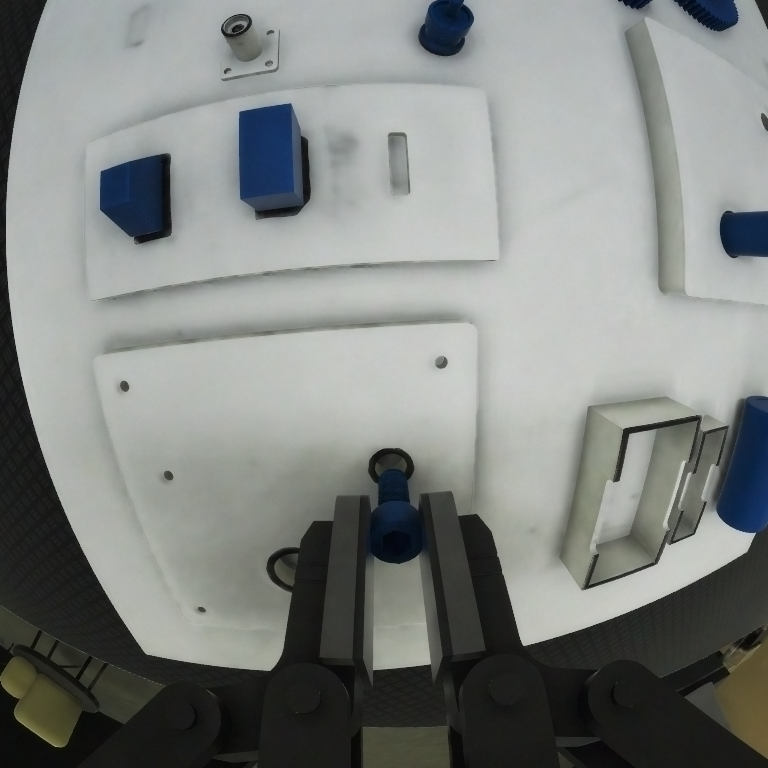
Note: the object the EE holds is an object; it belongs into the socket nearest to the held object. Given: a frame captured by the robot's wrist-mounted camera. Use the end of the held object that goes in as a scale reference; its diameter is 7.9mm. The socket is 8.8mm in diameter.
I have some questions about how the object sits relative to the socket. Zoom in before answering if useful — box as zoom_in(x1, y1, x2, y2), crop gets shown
zoom_in(340, 400, 460, 520)
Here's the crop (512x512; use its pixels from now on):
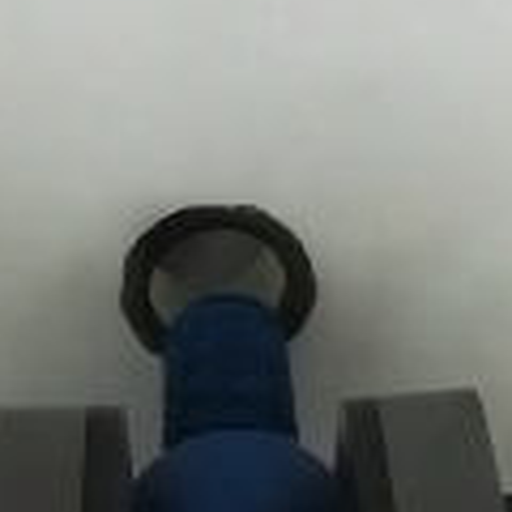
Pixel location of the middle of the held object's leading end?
x=225, y=342
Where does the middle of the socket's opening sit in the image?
x=218, y=290
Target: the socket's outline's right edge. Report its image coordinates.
x=285, y=277
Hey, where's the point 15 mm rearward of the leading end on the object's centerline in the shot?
x=232, y=471
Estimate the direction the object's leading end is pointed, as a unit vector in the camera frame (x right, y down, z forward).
[-0.01, -0.26, 0.97]
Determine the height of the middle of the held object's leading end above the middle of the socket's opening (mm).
2 mm
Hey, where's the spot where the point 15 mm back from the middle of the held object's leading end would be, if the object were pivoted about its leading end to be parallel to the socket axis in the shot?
x=249, y=473
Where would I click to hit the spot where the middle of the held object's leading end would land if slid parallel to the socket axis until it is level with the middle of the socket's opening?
x=222, y=326
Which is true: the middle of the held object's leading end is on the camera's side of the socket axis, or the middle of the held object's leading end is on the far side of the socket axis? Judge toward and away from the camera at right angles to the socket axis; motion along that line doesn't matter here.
far side
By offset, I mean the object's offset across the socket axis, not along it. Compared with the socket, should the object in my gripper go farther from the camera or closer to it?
It should go closer to the camera.
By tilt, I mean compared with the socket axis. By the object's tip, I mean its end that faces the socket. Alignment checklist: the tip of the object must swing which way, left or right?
left
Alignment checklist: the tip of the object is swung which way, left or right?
right
